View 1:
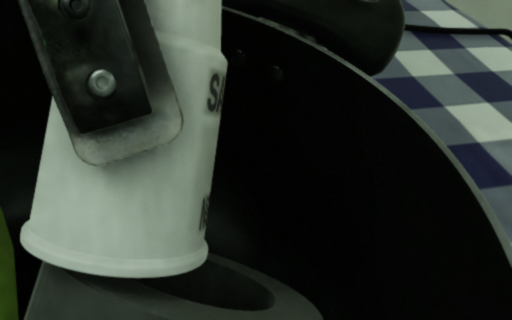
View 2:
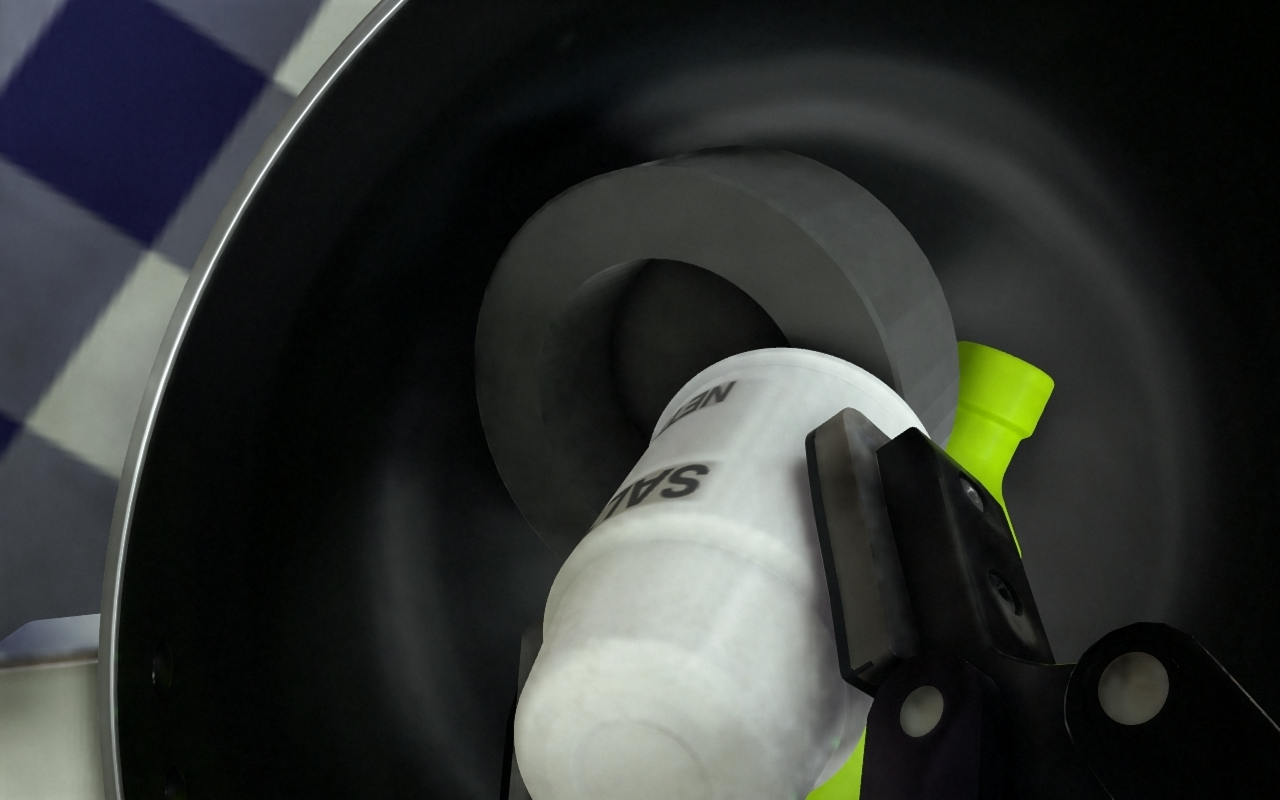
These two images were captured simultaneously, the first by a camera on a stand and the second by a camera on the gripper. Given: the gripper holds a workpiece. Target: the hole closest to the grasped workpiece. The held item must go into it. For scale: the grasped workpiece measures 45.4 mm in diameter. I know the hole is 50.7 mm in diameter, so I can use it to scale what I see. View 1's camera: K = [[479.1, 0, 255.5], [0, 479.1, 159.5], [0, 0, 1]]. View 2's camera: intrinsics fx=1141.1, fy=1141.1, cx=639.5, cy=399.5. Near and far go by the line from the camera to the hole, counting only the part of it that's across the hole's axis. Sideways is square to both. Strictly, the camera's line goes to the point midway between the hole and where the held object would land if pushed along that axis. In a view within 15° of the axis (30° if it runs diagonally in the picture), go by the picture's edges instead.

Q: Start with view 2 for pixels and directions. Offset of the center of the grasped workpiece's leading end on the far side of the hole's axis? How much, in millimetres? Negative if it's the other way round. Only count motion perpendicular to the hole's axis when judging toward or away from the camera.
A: -13
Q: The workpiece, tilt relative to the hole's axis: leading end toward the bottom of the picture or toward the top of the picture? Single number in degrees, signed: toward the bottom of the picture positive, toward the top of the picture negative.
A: -7.9
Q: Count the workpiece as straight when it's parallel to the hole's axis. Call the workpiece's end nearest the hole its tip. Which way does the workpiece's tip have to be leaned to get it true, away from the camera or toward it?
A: Toward
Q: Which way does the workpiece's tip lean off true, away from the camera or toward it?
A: Away
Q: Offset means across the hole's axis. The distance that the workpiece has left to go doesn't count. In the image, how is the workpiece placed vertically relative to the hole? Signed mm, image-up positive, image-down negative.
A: -22 mm
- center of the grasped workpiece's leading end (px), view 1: (118, 243)
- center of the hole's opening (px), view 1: (191, 274)
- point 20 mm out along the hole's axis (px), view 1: (212, 207)
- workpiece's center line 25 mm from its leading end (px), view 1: (133, 147)
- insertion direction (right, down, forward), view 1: [-0.30, 0.95, -0.02]
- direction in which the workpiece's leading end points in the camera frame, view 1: [-0.18, 0.98, 0.10]
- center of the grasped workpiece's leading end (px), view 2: (791, 489)
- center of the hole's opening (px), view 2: (667, 411)
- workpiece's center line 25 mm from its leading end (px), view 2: (751, 566)
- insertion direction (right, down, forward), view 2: [0.49, -0.29, 0.83]
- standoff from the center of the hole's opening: 6 mm
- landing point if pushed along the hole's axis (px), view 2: (805, 476)
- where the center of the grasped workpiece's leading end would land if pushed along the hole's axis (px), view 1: (111, 265)
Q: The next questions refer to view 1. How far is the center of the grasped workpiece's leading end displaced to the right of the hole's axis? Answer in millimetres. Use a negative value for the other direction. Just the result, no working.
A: -21
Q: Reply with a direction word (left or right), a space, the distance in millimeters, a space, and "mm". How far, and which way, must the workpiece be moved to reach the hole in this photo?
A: right 21 mm
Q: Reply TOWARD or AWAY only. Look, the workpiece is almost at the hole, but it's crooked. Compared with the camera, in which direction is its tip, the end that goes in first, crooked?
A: AWAY
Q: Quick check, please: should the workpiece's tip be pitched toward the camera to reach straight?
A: Yes
